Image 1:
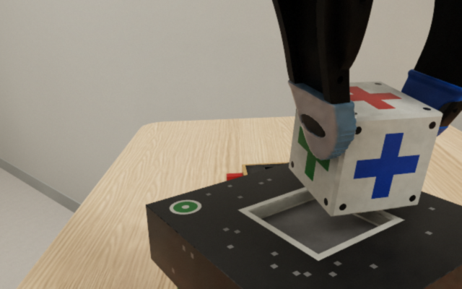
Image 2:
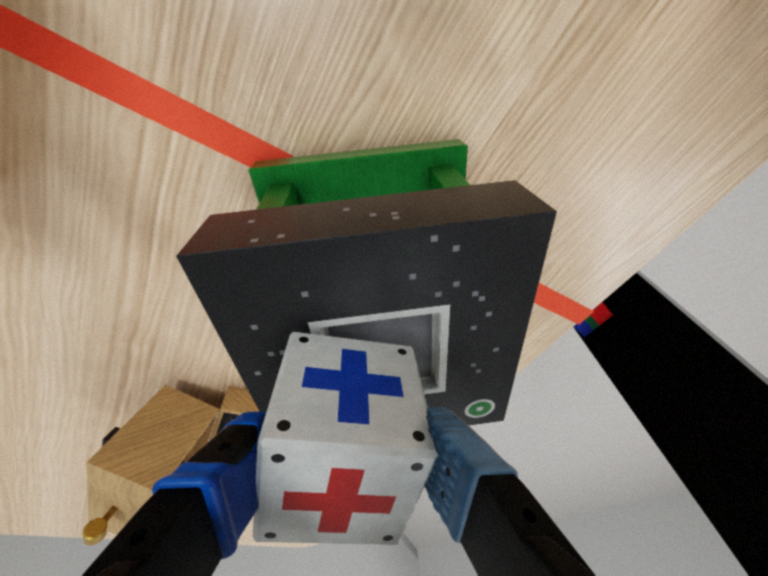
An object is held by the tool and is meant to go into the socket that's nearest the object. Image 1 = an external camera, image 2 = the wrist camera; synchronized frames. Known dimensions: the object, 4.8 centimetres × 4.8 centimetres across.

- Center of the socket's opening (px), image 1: [318, 214]
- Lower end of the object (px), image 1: [349, 186]
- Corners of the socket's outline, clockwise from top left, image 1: [248, 210], [318, 186], [392, 219], [318, 253]
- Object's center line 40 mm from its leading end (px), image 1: [363, 113]
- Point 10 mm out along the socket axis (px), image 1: [319, 196]
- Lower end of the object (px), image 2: [344, 382]
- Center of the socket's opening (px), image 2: [385, 361]
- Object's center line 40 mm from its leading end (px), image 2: [340, 476]
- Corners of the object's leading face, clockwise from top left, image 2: [291, 328], [413, 344], [387, 426], [282, 417]
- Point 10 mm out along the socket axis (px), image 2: [387, 379]
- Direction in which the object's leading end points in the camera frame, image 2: [-0.08, -0.47, 0.88]
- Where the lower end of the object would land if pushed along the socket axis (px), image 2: [344, 361]
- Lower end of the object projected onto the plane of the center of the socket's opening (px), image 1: [347, 207]
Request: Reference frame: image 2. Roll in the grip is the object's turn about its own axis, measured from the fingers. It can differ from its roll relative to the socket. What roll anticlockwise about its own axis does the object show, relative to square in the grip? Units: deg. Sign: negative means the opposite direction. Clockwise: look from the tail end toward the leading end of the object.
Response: -8.9
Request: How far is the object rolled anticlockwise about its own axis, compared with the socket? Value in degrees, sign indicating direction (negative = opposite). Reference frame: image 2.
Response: -17.4
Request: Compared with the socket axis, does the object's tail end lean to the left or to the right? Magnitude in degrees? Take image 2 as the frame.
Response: Left, 1.1°
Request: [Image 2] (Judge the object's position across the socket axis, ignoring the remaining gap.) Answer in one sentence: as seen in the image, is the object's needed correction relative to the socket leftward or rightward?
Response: Its needed correction is rightward.
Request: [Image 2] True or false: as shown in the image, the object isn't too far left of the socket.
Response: False
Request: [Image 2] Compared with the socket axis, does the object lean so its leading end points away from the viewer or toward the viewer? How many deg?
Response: Away, 8.1°
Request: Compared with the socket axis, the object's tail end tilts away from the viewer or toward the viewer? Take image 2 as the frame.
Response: Toward
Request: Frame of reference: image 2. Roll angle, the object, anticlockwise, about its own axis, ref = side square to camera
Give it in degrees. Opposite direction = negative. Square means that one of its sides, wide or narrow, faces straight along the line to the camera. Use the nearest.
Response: -7.1
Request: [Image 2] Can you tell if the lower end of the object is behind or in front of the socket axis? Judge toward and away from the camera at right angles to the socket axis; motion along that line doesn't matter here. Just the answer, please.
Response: In front
